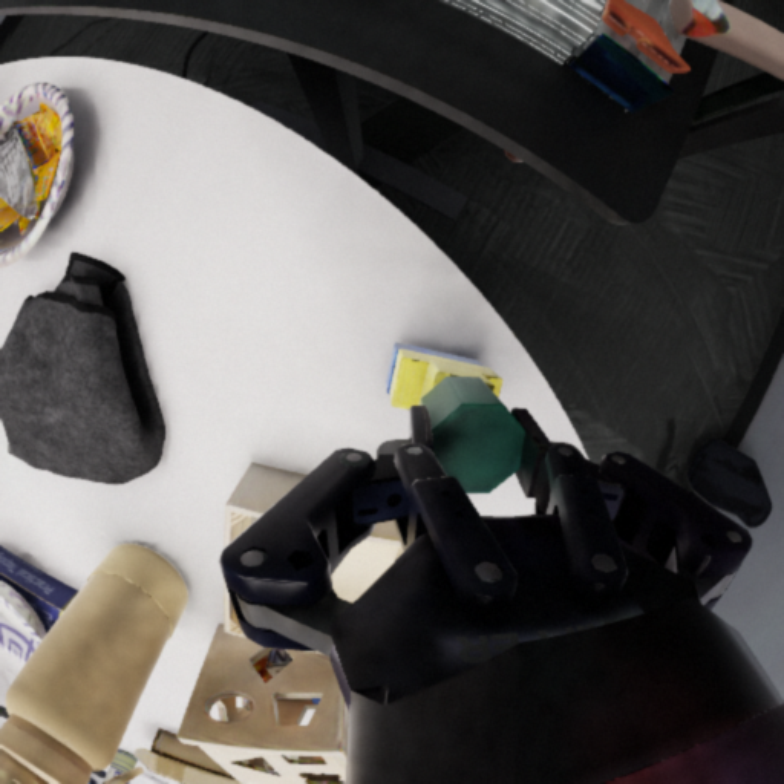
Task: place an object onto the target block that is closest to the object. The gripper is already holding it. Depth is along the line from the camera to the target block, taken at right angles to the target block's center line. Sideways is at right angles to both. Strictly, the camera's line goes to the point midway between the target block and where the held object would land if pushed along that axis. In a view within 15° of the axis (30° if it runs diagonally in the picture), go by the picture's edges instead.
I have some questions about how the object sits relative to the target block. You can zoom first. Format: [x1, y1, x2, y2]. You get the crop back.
[370, 330, 530, 490]
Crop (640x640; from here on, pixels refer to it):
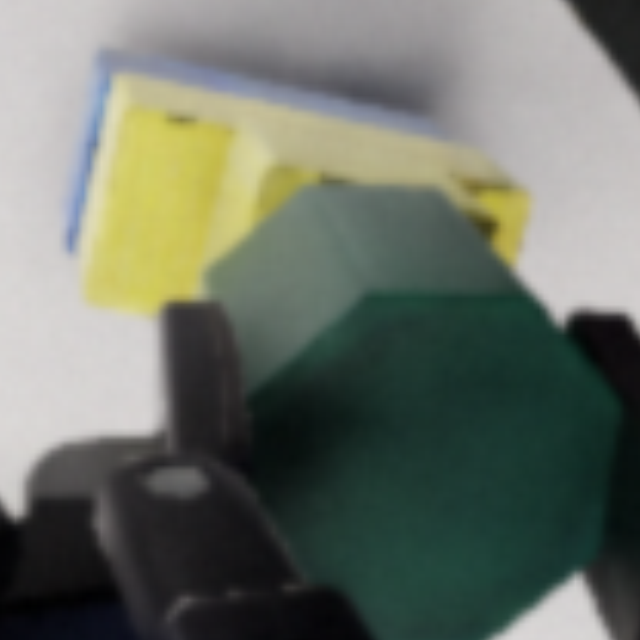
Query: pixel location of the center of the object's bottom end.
(355, 339)
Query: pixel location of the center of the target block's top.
(354, 305)
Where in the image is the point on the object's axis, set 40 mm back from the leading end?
(426, 483)
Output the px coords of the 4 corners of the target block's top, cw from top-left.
(266, 160), (505, 217), (434, 440), (202, 393)
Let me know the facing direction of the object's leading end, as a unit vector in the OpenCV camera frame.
[-0.01, -0.28, 0.96]
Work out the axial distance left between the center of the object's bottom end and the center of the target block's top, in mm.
11.0 mm
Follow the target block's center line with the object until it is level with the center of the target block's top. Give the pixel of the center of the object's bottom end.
(338, 309)
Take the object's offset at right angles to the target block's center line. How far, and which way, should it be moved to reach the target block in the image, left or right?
1.9 mm right
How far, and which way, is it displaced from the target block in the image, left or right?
1.9 mm left
